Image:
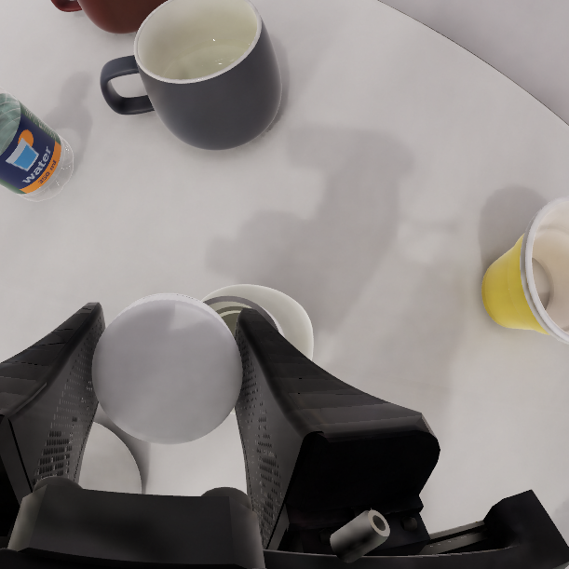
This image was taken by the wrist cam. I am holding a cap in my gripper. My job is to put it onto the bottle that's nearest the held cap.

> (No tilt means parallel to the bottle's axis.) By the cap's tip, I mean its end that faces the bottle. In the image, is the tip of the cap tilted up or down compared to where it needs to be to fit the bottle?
up
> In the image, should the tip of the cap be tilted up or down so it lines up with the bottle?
down
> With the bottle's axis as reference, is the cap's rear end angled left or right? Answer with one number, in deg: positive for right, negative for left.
+17
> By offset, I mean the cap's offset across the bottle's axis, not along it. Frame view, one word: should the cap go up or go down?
up
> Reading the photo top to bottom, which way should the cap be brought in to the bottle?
Toward the top
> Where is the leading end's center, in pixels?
[168, 360]
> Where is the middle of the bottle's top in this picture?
[226, 350]
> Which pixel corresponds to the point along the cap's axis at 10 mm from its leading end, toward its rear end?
[167, 369]
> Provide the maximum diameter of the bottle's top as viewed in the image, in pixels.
111 px
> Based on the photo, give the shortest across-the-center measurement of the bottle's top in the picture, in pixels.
109 px
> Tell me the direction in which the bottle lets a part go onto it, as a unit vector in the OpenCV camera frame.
[0.25, 0.19, 0.95]
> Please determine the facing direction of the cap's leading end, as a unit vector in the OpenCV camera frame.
[-0.05, -0.01, 1.00]
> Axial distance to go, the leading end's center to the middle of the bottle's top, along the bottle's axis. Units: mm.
Can't tell exactly when looking along the axis: probably 1 to 15 mm. A side view would settle it.
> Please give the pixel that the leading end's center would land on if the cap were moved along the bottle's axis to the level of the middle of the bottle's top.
[177, 359]
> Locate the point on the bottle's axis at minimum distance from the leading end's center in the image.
[220, 351]
